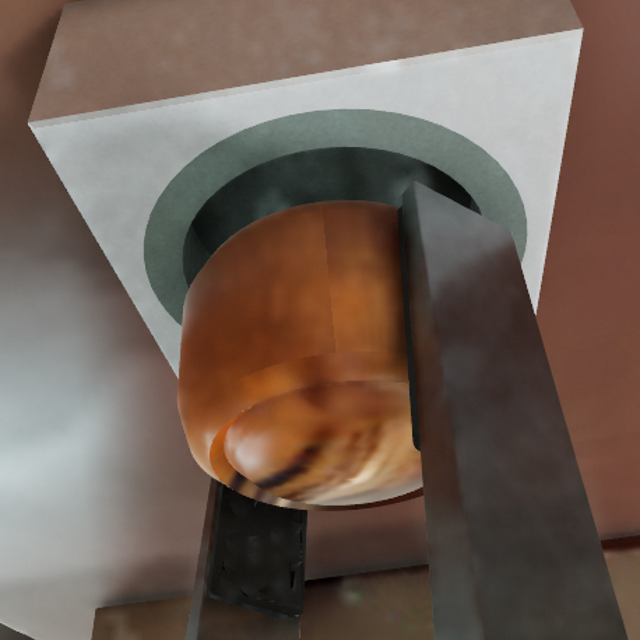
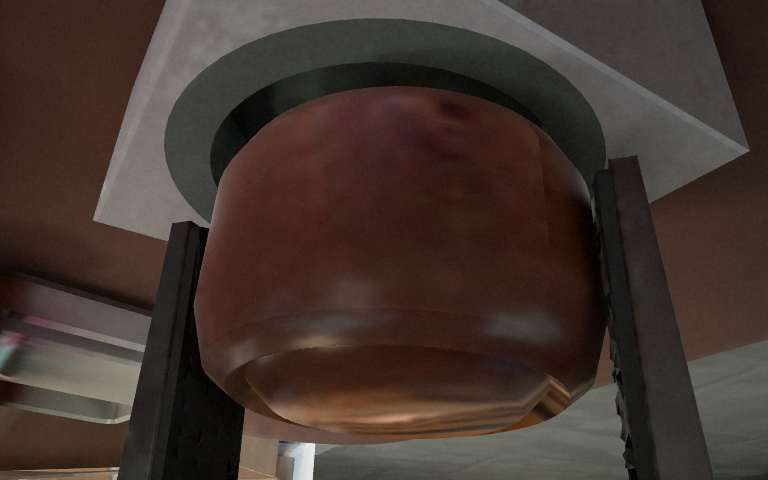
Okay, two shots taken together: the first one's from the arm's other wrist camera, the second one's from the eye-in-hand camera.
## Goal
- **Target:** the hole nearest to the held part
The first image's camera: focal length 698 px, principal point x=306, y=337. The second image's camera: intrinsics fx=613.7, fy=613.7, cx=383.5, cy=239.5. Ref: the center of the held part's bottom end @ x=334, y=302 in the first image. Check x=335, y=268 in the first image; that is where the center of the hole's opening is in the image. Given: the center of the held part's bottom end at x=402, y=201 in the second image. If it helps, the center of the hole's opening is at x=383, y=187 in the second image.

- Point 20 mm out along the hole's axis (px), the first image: x=340, y=340
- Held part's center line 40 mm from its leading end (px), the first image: x=349, y=461
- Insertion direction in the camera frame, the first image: [-0.04, -0.81, 0.59]
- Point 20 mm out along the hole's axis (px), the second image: x=380, y=276
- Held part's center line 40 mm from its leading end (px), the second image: x=395, y=410
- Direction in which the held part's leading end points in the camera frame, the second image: [0.04, -0.87, 0.49]
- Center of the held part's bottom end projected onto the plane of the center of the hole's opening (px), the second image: x=402, y=177
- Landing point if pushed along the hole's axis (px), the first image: x=333, y=284
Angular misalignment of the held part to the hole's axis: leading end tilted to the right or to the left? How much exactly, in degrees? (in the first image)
Left, 1°
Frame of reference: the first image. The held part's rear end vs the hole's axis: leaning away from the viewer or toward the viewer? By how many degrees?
0°
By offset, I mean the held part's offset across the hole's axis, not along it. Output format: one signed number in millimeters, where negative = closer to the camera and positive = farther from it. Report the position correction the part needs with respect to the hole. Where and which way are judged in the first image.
-5.3
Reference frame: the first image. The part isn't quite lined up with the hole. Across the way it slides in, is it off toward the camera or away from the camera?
away
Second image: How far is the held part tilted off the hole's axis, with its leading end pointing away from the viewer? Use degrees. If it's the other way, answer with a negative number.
0
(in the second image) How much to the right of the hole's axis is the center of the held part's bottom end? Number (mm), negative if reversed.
3.7
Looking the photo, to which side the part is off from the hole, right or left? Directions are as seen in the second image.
Right
